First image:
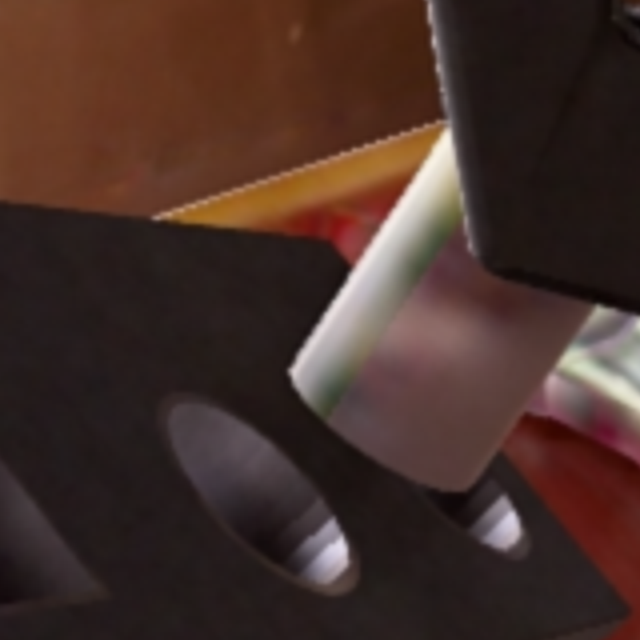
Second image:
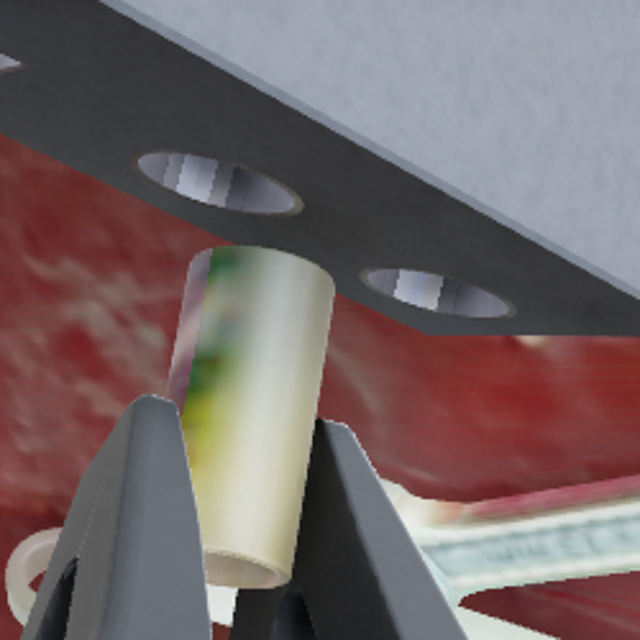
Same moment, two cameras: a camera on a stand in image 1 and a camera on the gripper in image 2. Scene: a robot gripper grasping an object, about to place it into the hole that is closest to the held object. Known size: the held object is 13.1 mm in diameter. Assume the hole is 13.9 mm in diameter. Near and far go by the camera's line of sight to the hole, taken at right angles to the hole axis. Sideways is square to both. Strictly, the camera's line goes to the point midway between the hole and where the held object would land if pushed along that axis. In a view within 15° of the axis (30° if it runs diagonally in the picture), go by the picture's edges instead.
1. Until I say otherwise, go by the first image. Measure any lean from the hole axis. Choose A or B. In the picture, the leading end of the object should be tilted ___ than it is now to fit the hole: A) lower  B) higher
B

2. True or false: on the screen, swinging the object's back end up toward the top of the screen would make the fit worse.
True

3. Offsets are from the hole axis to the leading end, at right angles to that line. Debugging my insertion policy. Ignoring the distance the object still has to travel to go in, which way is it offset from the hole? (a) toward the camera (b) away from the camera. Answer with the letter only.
b

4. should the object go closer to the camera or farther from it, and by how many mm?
closer to the camera, 7.2 mm
